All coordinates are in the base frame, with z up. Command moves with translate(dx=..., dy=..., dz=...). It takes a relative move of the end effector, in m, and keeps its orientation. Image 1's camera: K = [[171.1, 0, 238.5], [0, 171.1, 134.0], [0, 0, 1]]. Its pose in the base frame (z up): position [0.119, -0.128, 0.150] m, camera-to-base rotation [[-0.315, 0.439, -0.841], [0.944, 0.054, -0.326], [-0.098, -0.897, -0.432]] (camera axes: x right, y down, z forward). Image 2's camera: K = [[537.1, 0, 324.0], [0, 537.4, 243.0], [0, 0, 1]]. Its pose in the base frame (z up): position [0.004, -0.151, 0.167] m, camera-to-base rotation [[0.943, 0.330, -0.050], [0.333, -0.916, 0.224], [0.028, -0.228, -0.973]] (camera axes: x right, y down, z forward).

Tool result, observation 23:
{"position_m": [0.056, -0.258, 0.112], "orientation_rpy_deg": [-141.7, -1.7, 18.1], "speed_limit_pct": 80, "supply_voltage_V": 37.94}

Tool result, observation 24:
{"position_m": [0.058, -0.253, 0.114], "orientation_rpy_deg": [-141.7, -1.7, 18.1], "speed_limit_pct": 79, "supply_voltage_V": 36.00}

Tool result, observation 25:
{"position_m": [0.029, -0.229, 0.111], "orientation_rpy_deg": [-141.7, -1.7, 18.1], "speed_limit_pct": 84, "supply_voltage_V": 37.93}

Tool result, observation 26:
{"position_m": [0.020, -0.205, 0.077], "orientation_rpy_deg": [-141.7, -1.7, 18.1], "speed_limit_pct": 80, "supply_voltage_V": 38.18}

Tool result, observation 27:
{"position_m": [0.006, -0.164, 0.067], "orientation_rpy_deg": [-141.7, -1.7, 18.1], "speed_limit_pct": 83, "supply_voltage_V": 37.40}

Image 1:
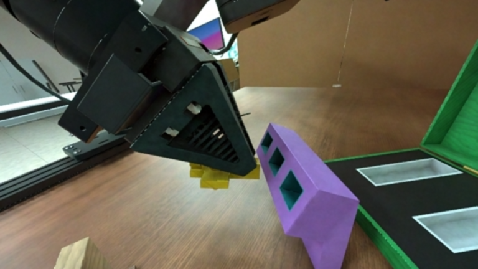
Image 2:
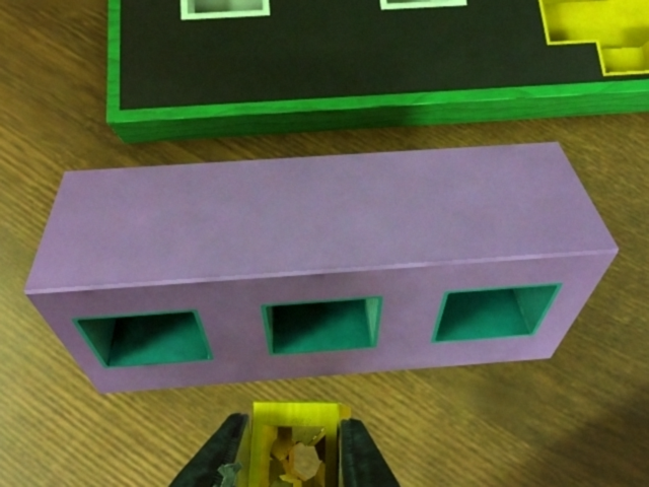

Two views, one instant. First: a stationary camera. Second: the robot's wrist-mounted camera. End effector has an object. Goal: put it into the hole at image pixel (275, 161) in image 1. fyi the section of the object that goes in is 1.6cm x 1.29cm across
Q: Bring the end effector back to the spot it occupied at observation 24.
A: translate(dx=0.052, dy=-0.089, dz=0.047)
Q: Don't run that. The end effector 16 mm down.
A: translate(dx=0.000, dy=0.000, dz=-0.016)
